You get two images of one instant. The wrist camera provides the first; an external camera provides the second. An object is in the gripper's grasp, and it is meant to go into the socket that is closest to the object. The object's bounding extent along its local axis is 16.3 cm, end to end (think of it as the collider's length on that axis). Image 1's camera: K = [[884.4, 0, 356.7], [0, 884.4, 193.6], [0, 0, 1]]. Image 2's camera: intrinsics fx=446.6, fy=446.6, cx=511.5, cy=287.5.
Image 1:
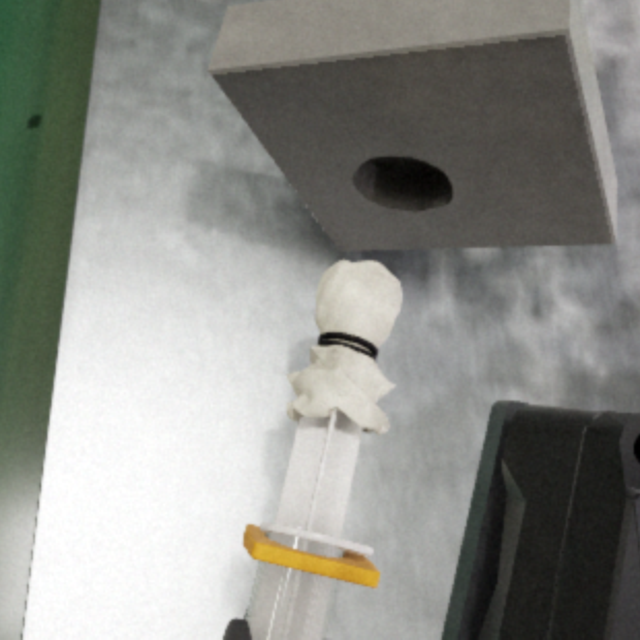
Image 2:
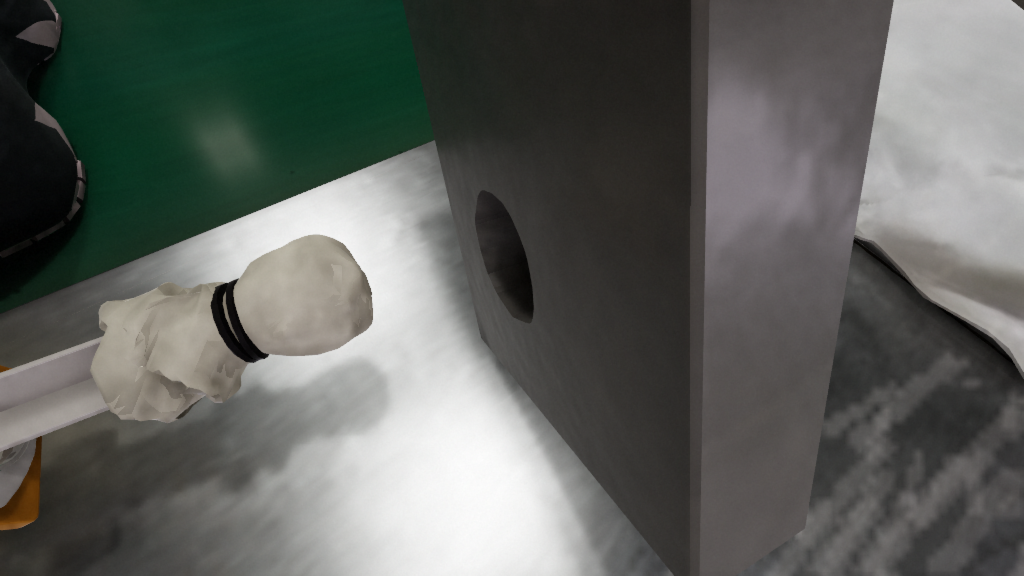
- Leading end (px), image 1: [367, 266]
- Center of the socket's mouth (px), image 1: [403, 185]
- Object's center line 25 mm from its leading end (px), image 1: [344, 371]
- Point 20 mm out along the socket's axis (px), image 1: [391, 257]
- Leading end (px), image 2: [366, 279]
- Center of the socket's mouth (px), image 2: [502, 259]
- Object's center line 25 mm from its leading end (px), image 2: [215, 335]
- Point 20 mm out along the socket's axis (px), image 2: [394, 294]
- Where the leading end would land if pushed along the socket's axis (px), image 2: [490, 240]
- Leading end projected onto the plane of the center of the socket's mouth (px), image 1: [382, 181]
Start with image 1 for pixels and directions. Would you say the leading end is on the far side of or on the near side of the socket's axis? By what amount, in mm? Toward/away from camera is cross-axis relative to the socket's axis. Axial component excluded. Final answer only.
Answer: Near side, 0.5 mm
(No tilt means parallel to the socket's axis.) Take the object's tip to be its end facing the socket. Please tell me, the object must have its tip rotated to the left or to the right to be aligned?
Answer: To the left.
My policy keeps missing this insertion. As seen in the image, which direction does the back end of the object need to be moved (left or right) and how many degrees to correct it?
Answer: Right, 3 degrees
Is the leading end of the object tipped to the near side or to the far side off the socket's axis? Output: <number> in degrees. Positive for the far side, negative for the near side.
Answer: -7
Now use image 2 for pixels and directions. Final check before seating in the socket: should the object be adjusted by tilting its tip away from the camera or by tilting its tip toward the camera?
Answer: It should be adjusted by tilting its tip 7° away from the camera.
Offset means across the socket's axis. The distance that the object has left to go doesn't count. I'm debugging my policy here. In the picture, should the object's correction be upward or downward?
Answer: Downward
